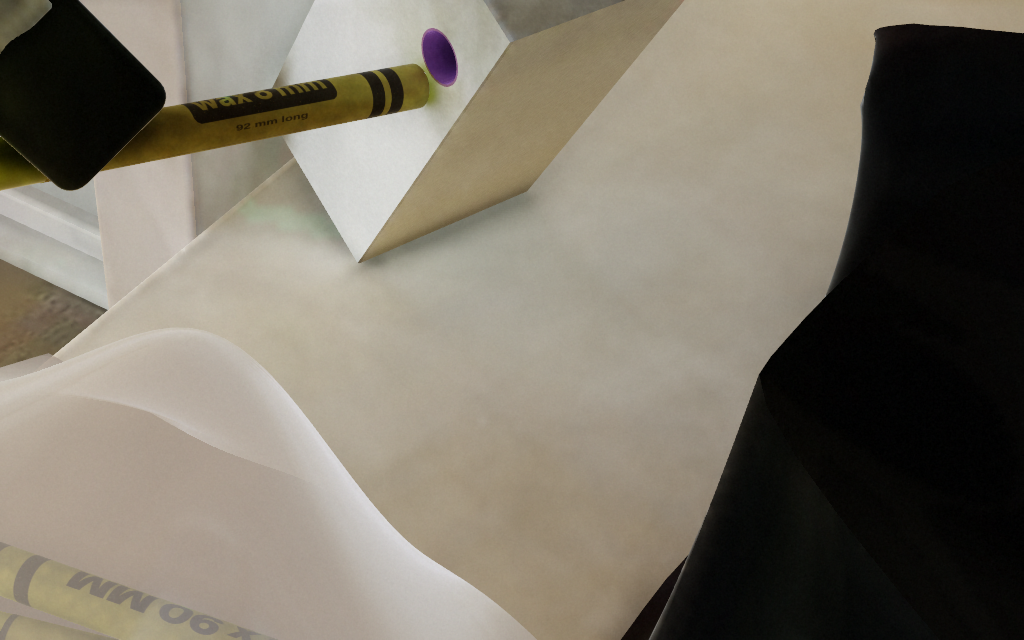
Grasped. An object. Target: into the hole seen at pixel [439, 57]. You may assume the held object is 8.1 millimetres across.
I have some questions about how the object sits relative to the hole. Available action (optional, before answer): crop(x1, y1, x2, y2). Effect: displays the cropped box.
crop(220, 0, 480, 260)
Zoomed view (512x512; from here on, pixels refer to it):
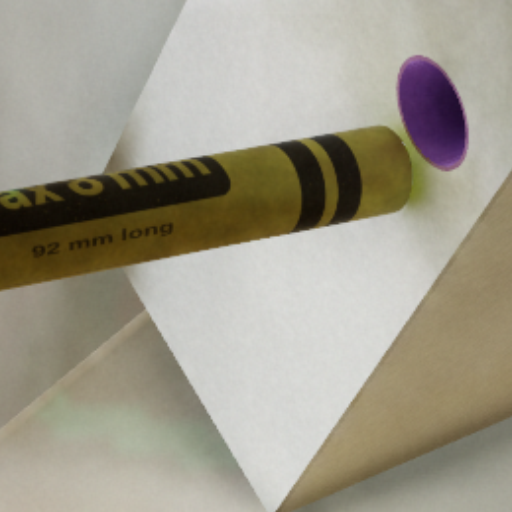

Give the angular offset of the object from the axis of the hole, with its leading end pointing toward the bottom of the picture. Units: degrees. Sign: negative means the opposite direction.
+8

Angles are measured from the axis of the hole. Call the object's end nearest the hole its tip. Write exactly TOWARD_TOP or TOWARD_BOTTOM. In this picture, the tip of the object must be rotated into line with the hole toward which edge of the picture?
TOWARD_TOP

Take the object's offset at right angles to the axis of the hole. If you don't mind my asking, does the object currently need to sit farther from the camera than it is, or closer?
closer

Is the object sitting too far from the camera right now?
Yes

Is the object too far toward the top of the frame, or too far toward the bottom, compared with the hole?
Too far toward the bottom

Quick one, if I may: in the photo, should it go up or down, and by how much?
Up, 3.3 mm

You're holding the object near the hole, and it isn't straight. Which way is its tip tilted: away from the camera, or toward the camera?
away
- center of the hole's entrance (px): (432, 113)
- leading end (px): (387, 168)
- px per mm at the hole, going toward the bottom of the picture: 11.4
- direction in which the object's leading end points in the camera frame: [0.75, -0.23, 0.61]

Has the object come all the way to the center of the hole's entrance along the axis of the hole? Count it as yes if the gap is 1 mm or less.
yes
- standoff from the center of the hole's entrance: 0.9 mm
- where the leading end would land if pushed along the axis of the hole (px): (395, 165)
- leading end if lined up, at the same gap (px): (424, 116)
